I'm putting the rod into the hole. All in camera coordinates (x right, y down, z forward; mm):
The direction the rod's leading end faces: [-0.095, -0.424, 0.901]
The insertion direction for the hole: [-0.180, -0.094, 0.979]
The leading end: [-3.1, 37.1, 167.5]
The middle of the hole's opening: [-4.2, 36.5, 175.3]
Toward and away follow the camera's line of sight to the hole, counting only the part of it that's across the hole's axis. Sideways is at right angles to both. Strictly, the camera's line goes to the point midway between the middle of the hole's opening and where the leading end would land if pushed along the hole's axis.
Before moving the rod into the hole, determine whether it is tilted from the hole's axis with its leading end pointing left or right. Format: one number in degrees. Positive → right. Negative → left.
+13

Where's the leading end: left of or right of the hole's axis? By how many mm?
left, 0.2 mm

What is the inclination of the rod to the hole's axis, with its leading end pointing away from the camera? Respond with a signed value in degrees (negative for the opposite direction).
-16
